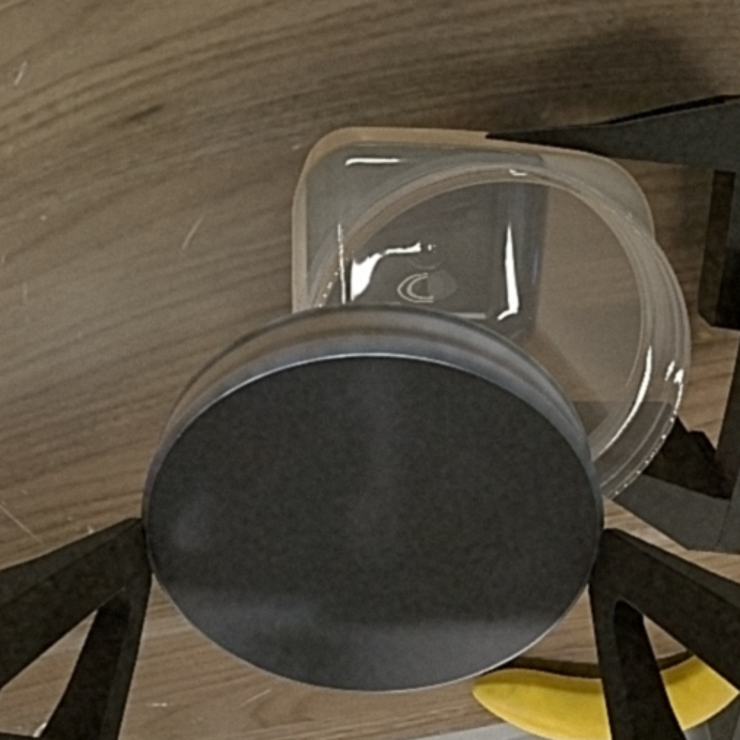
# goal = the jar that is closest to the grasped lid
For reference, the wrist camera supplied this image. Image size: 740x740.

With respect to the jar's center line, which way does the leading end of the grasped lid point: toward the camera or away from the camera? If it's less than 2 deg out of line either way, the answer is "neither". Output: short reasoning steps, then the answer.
Leading end at [372, 504]
10 mm back along its center line: [372, 539]
If it were straight, that would be at [375, 533]
The difference has a component of 4.9 px away from the camera
At about 4.52 px/mm, that's 4.9 / 4.52 = 1.1 mm
Its rear end leans asin(1.1 / 10) = 6° that way, so its leading end points toward the camera
So: toward
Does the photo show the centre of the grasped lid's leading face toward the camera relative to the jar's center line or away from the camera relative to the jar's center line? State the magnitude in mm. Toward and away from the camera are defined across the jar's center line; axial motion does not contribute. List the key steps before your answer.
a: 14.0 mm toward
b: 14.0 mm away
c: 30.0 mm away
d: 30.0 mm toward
Leading end at [372, 504], jar at [508, 376]
Gap along the axis ≈ 8.0 mm
Pushed straight on, it lands at [370, 484]
Its miss has a component of 62.8 px away from the camera
Scale that way ≈ 4.48 px/mm
Offset = 62.8 / 4.48 = 14.0 mm
So: b
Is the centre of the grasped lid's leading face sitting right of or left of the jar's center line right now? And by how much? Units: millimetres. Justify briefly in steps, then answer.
Leading end at [372, 504], jar at [508, 376]
Gap along the axis ≈ 8.0 mm
Pushed straight on, it lands at [370, 484]
Its miss has a component of 164.3 px left
Scale that way ≈ 5.04 px/mm
Offset = 164.3 / 5.04 = 32.6 mm
So: 32.6 mm left
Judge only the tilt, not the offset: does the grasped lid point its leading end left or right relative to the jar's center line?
right
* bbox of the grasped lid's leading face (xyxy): [155, 300, 590, 644]
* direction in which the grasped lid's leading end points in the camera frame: [0.03, -0.69, 0.72]
